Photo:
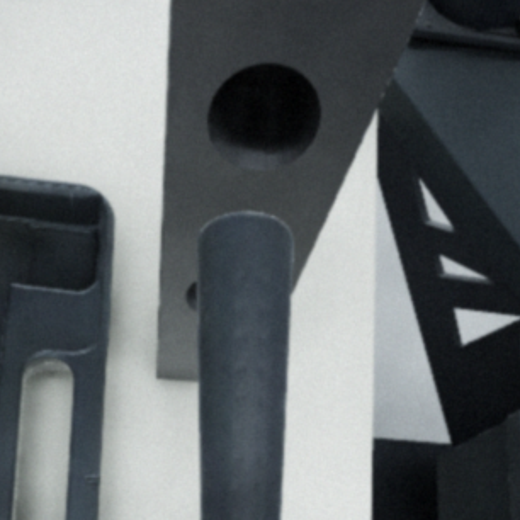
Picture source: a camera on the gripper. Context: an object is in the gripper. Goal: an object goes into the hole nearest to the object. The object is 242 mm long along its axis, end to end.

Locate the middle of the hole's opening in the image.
[263, 123]
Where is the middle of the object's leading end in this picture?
[244, 236]
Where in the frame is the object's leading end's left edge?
[197, 237]
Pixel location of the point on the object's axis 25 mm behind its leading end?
[242, 345]
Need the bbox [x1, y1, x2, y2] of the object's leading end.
[197, 207, 293, 261]
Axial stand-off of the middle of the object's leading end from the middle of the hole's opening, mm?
33 mm
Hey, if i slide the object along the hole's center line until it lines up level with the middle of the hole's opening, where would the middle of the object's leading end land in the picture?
[244, 113]
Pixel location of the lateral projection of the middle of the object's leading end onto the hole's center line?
[264, 244]
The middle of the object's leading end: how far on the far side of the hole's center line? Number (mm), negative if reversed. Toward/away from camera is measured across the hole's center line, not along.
-3
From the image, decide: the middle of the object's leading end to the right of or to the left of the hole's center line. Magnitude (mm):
5 mm left
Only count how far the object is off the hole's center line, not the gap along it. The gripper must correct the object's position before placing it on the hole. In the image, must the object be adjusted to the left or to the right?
To the right
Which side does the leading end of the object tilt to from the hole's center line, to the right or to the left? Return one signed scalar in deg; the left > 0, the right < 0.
-1
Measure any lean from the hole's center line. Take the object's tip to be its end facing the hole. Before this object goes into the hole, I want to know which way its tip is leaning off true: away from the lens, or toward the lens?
Toward the lens
